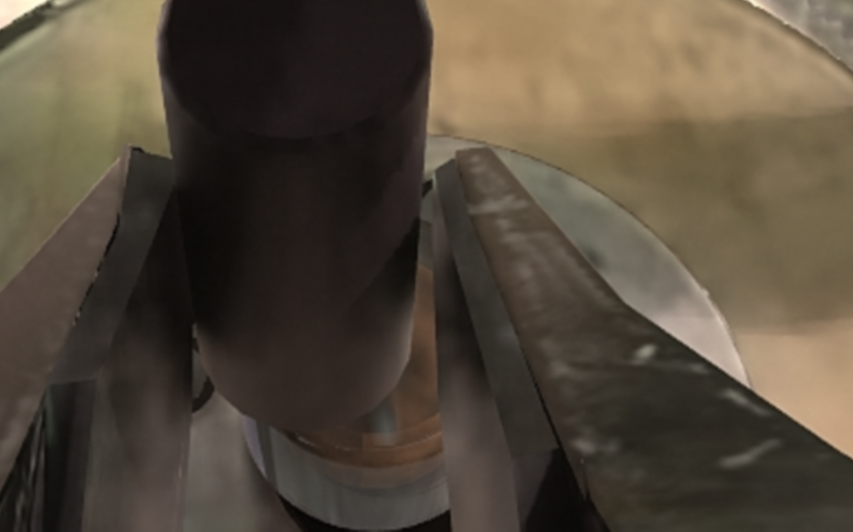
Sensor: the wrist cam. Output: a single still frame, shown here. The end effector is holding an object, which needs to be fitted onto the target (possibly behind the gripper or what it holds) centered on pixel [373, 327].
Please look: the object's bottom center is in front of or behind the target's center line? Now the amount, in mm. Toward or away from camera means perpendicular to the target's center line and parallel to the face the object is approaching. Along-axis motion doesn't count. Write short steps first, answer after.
Bottom at (304, 333), target at (373, 327)
Gap along the axis ≈ 5.8 mm
Pushed straight on, it lands at (305, 363)
Its miss has a component of 36.8 px toward the viewer
Scale that way ≈ 10.65 px/mm
Offset = 36.8 / 10.65 = 3.5 mm
So: In front, 3.5 mm
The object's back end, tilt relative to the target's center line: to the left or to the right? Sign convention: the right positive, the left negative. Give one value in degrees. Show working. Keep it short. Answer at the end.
Bottom at (304, 333)
30 mm back along its center line: (297, 148)
If it were straight, that would be at (298, 149)
The difference has a component of 0.6 px to the left
At about 14.19 px/mm, that's 0.6 / 14.19 = 0.0 mm
Its back end leans asin(0.0 / 30) = 0° that way
So: 0
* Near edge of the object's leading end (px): (302, 436)
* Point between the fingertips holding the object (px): (298, 140)
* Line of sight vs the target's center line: 25 degrees
